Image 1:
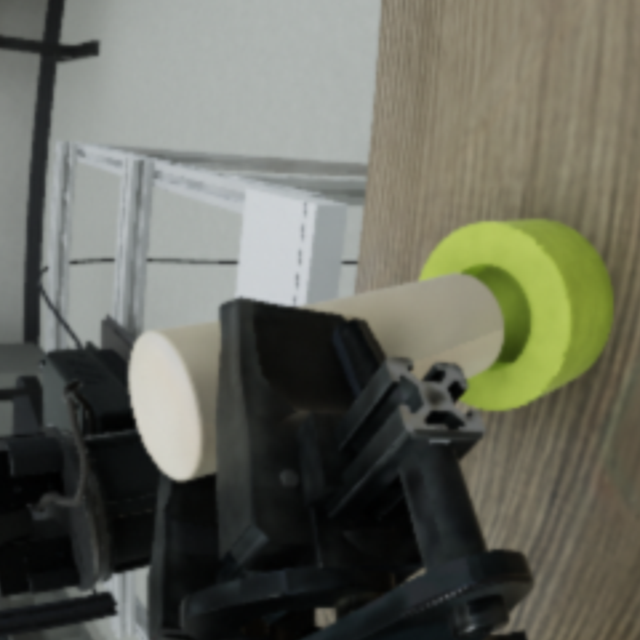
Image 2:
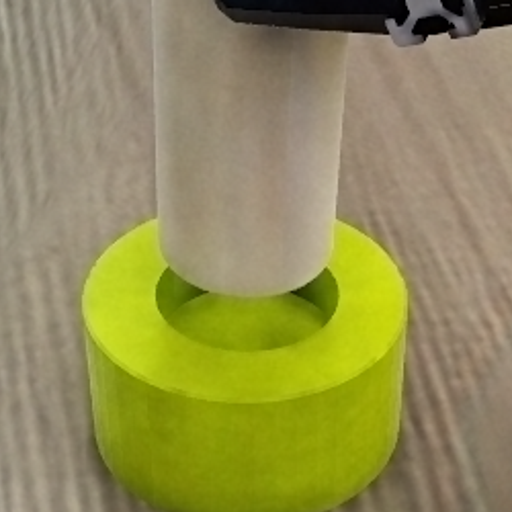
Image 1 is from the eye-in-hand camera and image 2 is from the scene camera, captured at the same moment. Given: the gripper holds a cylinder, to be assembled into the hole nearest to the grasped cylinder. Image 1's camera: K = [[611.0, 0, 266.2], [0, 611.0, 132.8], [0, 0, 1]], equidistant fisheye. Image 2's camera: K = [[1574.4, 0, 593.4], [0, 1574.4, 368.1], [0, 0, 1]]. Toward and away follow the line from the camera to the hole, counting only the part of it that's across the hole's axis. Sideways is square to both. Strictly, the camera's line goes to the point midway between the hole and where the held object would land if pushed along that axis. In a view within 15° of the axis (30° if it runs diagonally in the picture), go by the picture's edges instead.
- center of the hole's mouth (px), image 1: [484, 318]
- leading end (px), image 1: [461, 324]
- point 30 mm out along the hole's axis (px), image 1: [417, 334]
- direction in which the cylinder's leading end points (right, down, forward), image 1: [0.81, 0.02, 0.59]
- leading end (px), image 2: [246, 243]
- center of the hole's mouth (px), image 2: [248, 292]
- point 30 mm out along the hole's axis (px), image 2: [246, 149]
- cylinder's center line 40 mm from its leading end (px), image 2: [251, 43]
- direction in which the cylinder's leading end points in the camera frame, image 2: [-0.17, 0.71, 0.68]
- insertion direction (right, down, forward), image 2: [-0.13, 0.75, 0.65]
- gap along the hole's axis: 1.1 cm
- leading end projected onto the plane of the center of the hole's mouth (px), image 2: [247, 294]
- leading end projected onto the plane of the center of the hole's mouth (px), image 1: [484, 319]
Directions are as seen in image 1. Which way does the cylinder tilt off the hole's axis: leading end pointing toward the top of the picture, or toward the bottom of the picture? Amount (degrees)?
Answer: up, 3 degrees
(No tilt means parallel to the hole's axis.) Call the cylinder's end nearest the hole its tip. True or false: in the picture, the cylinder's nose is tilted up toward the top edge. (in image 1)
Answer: True
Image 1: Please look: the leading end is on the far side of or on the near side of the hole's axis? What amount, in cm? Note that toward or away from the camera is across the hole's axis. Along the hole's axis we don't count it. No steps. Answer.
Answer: 0.0 cm
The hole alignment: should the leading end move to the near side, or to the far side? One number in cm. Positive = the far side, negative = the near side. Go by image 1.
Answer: 0.0
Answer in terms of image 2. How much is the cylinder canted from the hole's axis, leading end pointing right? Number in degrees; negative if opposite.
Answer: -2
